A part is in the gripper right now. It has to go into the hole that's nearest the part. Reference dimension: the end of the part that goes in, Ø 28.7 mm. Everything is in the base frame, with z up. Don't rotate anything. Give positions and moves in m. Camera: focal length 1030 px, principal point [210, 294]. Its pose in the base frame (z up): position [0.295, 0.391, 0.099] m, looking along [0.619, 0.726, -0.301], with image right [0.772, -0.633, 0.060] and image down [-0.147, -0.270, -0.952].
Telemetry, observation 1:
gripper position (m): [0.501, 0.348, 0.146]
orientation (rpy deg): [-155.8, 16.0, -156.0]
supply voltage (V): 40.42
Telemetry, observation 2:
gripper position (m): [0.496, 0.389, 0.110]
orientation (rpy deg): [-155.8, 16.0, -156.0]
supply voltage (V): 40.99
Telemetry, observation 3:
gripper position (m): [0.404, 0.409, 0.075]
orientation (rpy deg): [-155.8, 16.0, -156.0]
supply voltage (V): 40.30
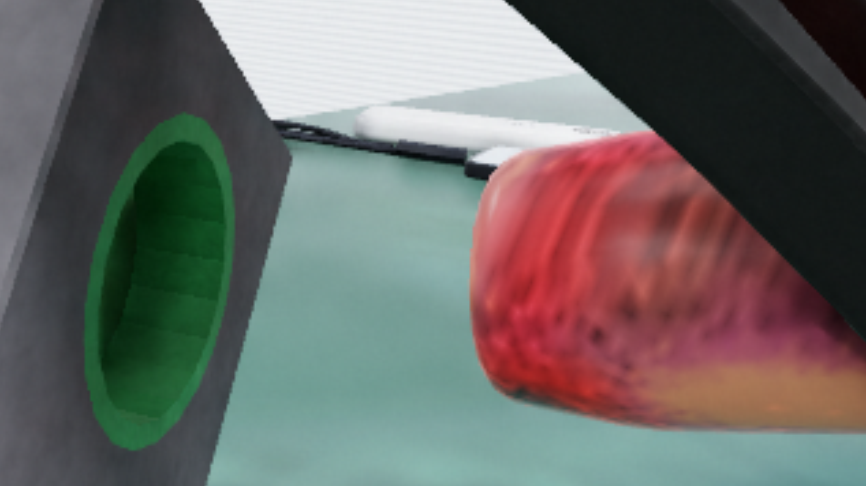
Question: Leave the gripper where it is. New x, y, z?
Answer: [0.404, 0.409, 0.075]

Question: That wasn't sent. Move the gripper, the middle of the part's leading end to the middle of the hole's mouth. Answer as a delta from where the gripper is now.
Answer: [-0.026, 0.024, -0.004]
